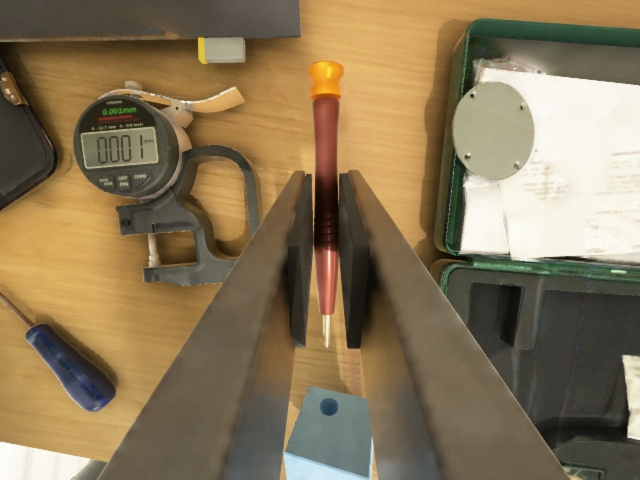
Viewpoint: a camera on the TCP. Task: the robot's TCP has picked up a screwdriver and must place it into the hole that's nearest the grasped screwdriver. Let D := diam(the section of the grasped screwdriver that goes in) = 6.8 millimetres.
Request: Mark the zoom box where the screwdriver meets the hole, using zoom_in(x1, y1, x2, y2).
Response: zoom_in(240, 280, 400, 440)
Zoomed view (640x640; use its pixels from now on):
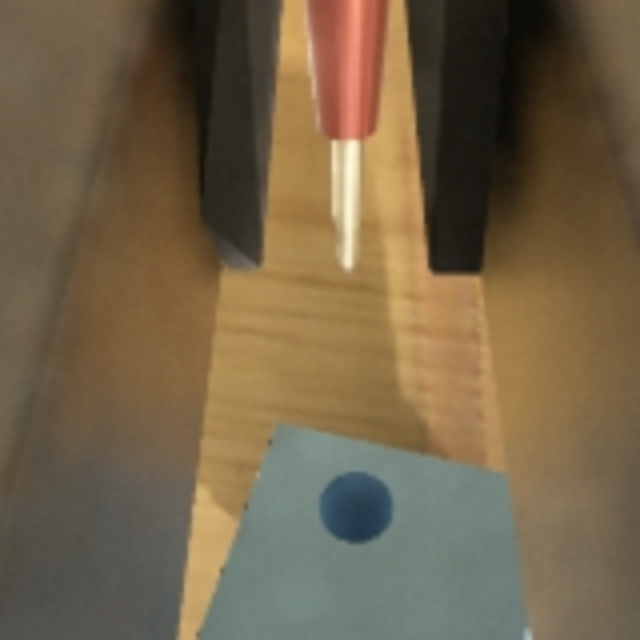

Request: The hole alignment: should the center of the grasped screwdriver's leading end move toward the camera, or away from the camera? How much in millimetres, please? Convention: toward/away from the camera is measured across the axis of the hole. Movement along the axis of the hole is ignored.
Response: Toward, 3.1 mm

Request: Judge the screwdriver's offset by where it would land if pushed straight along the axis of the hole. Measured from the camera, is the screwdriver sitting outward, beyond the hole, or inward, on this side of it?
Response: Outward

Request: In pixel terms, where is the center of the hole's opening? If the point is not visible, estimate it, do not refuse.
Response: (356, 506)

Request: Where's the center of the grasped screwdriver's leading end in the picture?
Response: (348, 273)

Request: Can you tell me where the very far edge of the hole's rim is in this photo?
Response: (355, 471)

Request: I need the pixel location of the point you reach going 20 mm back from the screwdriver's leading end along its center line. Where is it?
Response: (347, 119)

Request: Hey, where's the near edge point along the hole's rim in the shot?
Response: (357, 543)

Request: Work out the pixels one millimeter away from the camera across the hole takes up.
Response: 7.9

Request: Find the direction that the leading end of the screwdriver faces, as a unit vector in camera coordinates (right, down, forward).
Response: [0.01, 0.96, 0.29]

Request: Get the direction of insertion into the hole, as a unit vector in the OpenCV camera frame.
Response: [0.03, 0.95, 0.31]

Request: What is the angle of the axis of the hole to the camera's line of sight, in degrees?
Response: 37.9°

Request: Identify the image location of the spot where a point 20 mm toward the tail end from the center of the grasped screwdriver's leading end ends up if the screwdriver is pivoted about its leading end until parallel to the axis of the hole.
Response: (343, 121)

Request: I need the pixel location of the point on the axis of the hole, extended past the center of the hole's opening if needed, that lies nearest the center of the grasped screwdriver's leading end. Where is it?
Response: (349, 294)
